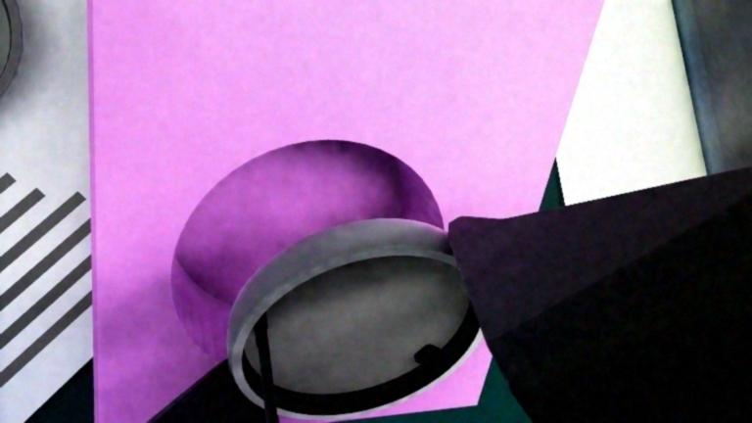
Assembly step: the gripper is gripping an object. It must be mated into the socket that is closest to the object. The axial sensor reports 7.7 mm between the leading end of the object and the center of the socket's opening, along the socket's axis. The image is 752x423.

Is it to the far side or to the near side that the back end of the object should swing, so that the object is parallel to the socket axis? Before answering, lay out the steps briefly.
If it were straight, the object would be seen about 40° from end-on
It's seen about 52° from end-on
Its back end leans 52 - 40 = 12° to the far side, so its leading end points to the near side
=> near side
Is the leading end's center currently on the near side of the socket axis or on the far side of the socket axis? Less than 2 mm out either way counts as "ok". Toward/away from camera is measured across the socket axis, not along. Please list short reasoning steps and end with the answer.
Leading end at (355, 306), socket at (317, 271)
Gap along the axis ≈ 7.7 mm
Pushed straight in, it lands at (343, 283)
Its miss has a component of 23.1 px to the far side
Scale that way ≈ 4.12 px/mm
Offset = 23.1 / 4.12 = 5.6 mm
=> far side
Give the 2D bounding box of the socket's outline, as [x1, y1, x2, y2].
[170, 139, 444, 380]
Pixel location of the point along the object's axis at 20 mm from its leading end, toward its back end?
(384, 398)
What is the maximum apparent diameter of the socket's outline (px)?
283 px
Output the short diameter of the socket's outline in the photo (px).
230 px
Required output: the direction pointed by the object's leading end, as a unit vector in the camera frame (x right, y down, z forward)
[-0.26, -0.64, 0.72]
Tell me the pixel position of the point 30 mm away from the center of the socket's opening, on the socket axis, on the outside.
(364, 375)
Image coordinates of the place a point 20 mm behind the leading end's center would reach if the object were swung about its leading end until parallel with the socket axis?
(391, 377)
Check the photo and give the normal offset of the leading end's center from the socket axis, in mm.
6.6 mm
